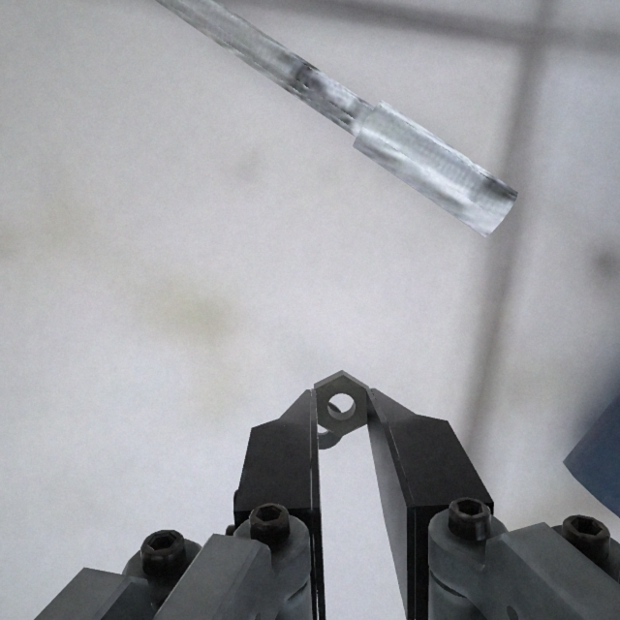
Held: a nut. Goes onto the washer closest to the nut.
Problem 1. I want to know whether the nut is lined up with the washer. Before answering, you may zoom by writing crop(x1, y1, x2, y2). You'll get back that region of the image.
crop(240, 300, 420, 480)
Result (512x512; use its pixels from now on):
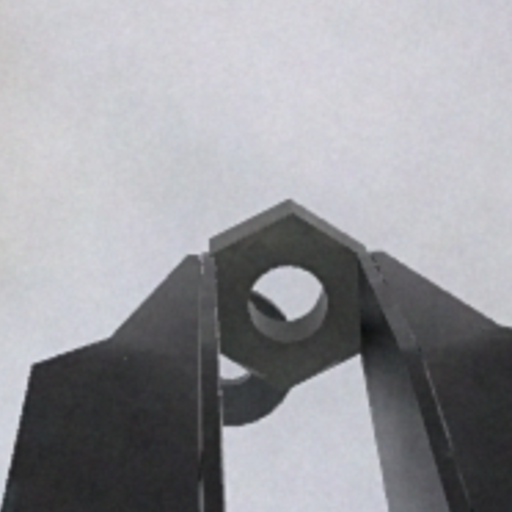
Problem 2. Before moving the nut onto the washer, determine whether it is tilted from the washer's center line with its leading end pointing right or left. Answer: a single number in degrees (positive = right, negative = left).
-1.4
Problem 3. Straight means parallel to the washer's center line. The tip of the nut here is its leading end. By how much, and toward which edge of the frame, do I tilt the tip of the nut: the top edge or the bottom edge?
9.7° toward the bottom edge
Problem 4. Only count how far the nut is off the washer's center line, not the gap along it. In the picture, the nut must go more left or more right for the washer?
More left
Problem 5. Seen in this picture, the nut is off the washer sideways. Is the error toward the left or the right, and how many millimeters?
Toward the right, 5.0 mm
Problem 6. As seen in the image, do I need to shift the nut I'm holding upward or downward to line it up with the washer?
downward
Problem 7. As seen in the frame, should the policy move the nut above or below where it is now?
Below
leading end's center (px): [283, 282]
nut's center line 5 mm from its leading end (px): [287, 300]
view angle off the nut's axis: 18.3°
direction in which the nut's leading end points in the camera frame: [0.00, -0.15, 0.99]
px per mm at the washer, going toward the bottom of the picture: 10.7
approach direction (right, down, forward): [0.02, 0.02, 1.00]
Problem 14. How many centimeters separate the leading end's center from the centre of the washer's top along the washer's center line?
Hard to tell from nearly end-on: roughly 0.00 to 0.80 cm. A side view would settle it.
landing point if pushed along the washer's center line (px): [281, 273]
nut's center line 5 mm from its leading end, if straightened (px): [285, 291]
